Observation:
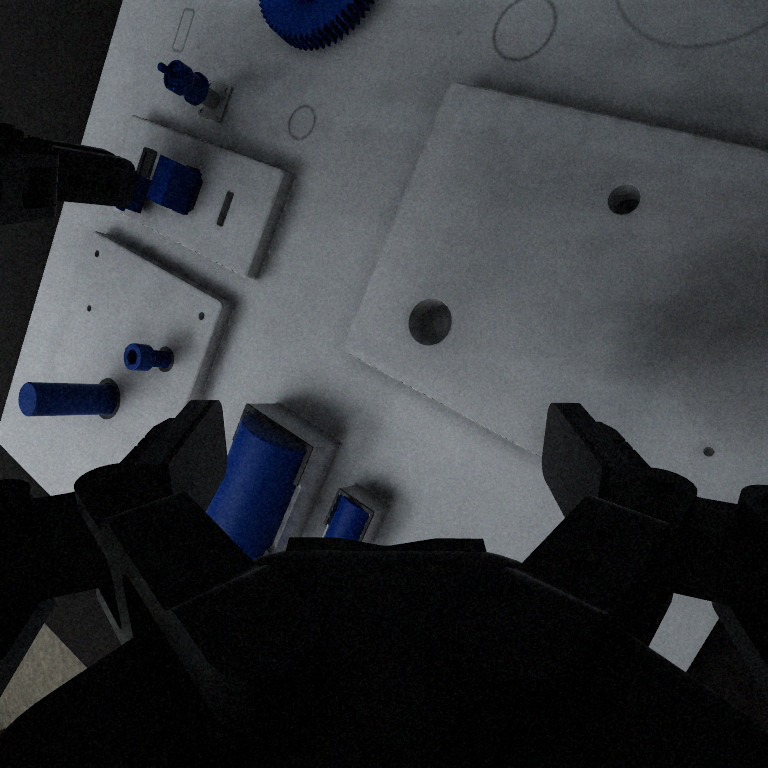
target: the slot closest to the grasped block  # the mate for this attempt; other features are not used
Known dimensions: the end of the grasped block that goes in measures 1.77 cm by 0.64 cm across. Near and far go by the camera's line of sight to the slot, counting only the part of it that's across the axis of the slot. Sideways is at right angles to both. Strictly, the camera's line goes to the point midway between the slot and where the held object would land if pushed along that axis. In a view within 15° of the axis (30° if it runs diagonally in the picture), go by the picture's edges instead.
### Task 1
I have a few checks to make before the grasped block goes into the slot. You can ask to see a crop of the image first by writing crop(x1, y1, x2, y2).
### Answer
crop(40, 110, 210, 280)
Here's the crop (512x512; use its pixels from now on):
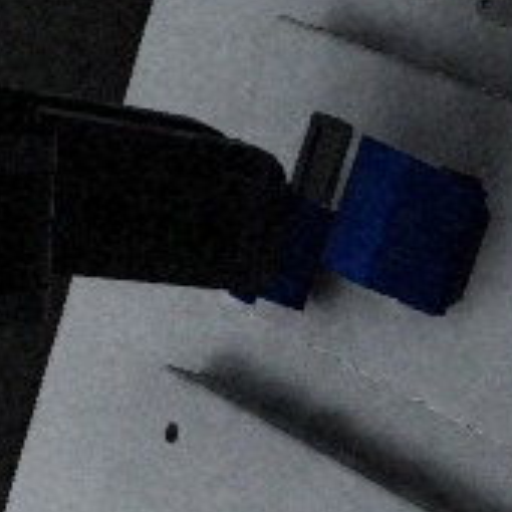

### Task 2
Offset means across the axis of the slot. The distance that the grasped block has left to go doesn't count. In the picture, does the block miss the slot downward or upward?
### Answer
It misses downward in the picture.

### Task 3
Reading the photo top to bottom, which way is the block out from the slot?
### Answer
Toward the bottom

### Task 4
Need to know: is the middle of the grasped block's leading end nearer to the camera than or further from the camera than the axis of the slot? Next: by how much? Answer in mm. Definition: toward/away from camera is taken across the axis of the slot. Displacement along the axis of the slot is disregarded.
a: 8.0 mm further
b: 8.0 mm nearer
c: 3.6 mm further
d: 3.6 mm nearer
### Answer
b

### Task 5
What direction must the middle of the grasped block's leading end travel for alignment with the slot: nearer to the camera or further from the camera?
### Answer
further

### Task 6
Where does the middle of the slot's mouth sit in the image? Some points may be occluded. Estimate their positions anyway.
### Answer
(313, 184)

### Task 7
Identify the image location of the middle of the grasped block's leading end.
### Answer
(309, 257)

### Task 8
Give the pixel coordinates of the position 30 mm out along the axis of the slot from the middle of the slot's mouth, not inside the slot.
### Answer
(147, 114)

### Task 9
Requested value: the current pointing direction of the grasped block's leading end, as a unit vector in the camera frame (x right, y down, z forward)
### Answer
[0.51, 0.03, 0.86]

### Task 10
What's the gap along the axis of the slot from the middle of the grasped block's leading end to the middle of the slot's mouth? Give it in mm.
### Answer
2.5 mm

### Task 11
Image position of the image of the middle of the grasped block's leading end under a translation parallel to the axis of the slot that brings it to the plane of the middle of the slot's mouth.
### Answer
(321, 261)

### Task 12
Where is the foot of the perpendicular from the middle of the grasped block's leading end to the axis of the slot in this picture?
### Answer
(300, 179)

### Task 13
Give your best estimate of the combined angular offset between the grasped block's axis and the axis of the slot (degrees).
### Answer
1 degree
